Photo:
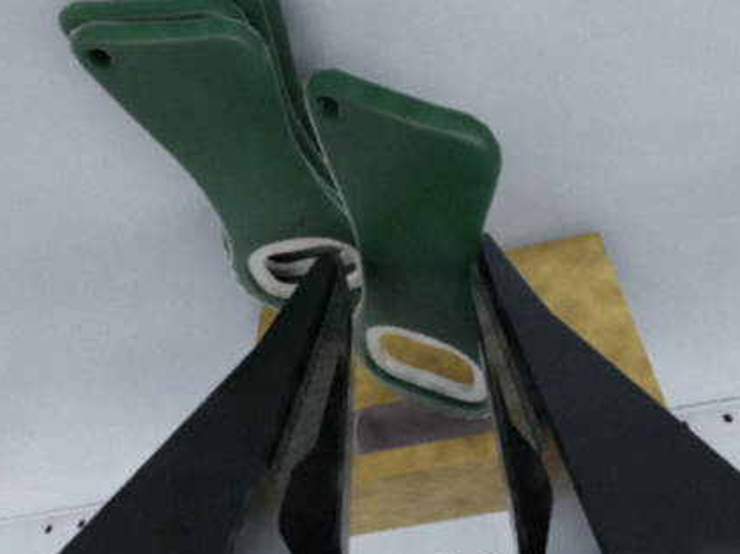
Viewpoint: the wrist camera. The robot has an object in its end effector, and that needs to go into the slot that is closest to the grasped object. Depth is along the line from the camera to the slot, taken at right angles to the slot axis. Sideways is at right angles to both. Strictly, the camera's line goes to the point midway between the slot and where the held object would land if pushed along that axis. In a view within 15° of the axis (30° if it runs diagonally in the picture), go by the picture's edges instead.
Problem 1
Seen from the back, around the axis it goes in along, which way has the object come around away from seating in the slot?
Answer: Clockwise
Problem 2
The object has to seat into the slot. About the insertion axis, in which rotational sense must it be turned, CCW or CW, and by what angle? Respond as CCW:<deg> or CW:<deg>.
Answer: CCW:25
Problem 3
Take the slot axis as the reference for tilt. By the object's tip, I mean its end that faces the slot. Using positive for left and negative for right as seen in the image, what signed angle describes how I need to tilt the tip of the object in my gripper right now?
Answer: -11°
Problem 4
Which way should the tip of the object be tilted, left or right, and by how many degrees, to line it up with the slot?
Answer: Right, 11 degrees
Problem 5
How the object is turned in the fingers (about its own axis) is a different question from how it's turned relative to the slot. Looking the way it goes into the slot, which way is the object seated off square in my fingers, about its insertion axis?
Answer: Clockwise
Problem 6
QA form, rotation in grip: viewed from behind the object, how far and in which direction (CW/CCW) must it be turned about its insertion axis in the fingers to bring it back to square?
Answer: 25° CCW
